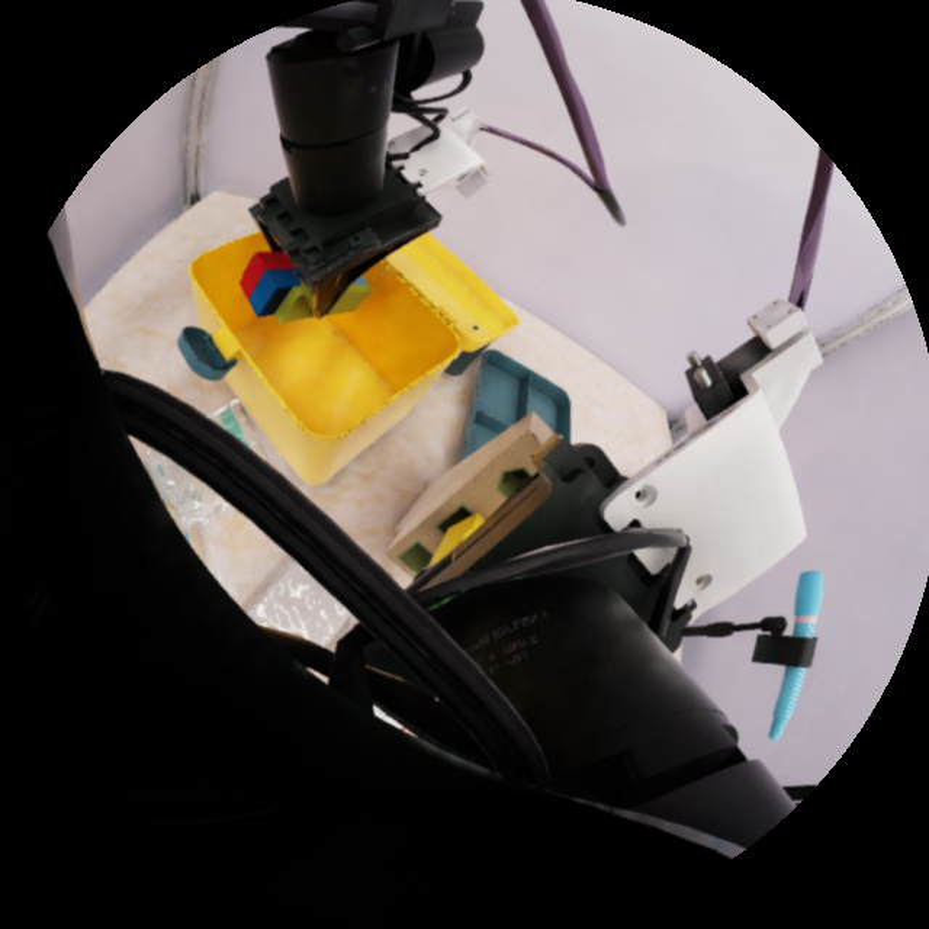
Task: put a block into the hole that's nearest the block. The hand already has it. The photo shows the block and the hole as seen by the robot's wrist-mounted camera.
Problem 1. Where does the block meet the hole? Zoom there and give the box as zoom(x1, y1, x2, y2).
zoom(400, 450, 550, 600)
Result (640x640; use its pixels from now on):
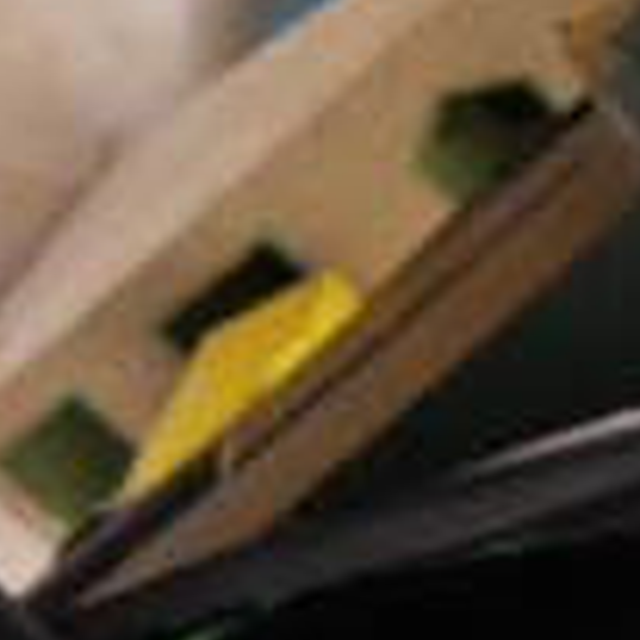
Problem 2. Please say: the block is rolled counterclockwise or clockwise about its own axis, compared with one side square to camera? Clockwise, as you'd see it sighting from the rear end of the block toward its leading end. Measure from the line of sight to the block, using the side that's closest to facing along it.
Clockwise
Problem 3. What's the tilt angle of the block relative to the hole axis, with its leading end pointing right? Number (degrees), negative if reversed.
0
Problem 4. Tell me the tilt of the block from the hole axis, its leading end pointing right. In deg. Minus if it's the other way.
0
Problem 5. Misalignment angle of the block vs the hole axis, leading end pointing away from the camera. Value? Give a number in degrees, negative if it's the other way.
1
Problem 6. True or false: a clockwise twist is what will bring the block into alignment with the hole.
False
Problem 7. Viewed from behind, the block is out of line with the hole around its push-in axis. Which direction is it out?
Clockwise
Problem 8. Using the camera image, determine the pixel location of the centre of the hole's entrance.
(264,336)
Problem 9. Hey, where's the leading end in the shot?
(311,354)
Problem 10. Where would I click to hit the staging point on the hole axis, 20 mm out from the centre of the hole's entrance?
(228,415)
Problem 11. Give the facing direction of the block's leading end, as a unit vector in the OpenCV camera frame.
[0.25, -0.40, 0.88]
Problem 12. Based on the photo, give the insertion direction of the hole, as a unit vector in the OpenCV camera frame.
[0.26, -0.42, 0.87]
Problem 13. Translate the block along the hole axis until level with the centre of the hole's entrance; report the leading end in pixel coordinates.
(311,352)
